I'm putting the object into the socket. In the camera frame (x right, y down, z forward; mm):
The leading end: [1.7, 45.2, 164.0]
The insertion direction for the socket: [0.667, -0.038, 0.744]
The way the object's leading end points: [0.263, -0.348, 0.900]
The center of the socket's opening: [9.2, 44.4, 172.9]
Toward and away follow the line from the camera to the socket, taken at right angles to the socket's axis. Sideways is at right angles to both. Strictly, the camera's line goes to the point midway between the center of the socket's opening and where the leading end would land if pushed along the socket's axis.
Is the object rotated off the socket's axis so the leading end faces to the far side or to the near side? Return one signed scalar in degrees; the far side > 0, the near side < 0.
+15

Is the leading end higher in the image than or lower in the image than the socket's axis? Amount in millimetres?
0.4 mm lower

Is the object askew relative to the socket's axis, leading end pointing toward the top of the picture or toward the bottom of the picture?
up
